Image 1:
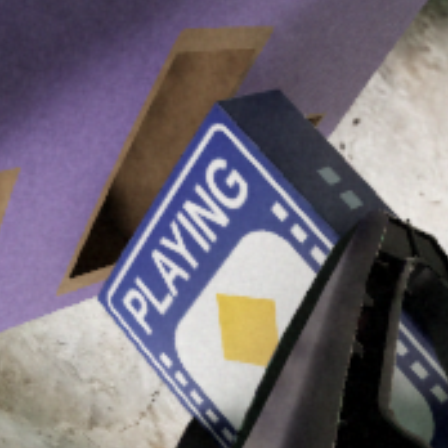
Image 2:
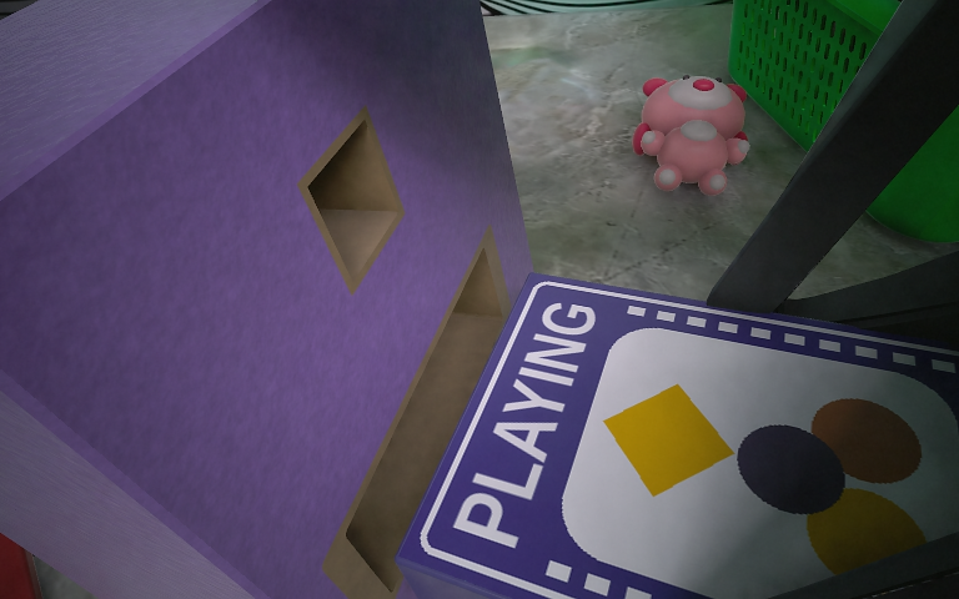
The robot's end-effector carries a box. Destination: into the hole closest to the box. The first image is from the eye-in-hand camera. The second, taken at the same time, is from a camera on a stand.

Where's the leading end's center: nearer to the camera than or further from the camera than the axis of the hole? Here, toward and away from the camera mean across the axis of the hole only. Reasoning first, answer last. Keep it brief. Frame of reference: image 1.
Image 1: leading end at (178, 198), hole at (154, 169)
Image 2: leading end at (480, 420), hole at (442, 401)
Let g be the gap along the axis, d the offset away from image 1's camera, and s the offset to the right in image 1
s ≈ 0.0 mm
In image 1 it looks 7.9 mm out along the axis: 0.88 g + 0.47 d = 7.9
In image 2 it looks 2.4 mm across the axis (down is positive): 0.96 d - 0.28 s = 2.4
Solving: g = 7.6 mm, d = 2.5 mm
=> further
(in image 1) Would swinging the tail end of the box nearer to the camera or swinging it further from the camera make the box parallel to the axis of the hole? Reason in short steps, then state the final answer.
If it were straight, the box would be seen about 65° from end-on
It's seen about 70° from end-on
Its tail end leans 70 - 65 = 5° further from the camera, so its leading end points nearer to the camera
=> nearer
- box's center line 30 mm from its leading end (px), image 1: (270, 305)
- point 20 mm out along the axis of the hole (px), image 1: (211, 236)
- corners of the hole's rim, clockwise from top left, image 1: (177, 52), (256, 48), (139, 256), (67, 279)
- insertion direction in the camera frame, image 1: [-0.64, -0.74, 0.20]
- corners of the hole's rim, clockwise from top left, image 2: (483, 245), (503, 318), (391, 594), (344, 535)
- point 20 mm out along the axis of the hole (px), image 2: (547, 417)
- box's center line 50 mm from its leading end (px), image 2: (782, 501)
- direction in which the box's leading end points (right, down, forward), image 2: [-0.92, -0.17, 0.36]
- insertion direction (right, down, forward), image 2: [-0.92, -0.08, 0.37]
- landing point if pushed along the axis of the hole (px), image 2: (442, 414)
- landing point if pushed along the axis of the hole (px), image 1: (157, 173)
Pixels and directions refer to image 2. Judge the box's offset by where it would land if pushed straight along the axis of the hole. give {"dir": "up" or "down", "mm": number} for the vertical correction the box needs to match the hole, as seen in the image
{"dir": "up", "mm": 2.4}
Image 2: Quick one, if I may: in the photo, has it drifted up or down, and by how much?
Down, 2.4 mm
